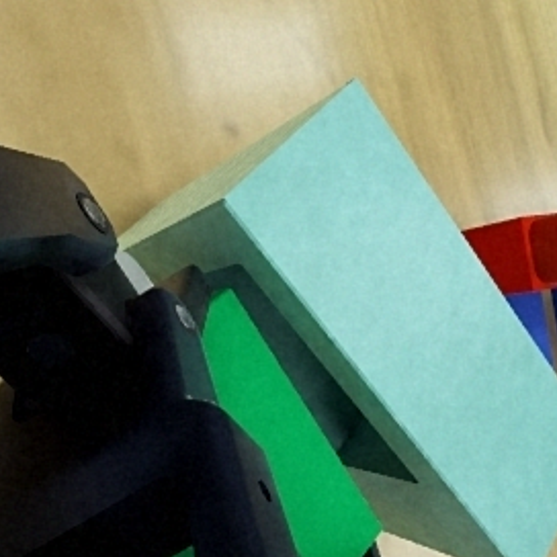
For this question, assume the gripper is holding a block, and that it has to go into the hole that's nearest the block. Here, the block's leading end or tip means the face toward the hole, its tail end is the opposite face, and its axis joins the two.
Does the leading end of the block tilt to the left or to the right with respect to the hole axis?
Right

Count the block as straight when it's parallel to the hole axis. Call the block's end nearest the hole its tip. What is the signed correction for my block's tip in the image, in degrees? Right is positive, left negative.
-6°

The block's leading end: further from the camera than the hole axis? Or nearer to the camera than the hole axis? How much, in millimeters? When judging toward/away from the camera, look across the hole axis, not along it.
Nearer, 1.9 mm

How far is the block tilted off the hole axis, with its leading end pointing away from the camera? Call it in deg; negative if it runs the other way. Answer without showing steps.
6

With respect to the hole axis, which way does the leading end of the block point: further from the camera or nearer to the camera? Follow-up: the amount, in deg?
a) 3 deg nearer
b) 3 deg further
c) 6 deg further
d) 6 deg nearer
c

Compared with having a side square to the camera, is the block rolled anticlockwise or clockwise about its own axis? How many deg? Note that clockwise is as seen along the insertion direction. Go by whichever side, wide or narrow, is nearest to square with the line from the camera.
Clockwise, 24 deg
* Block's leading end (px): (270, 411)
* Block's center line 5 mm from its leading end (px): (255, 426)
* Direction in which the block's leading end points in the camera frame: [0.66, -0.53, 0.53]
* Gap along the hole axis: 10.3 mm
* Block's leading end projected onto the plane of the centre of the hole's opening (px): (297, 378)
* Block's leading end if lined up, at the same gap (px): (266, 411)
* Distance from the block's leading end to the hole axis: 2.0 mm
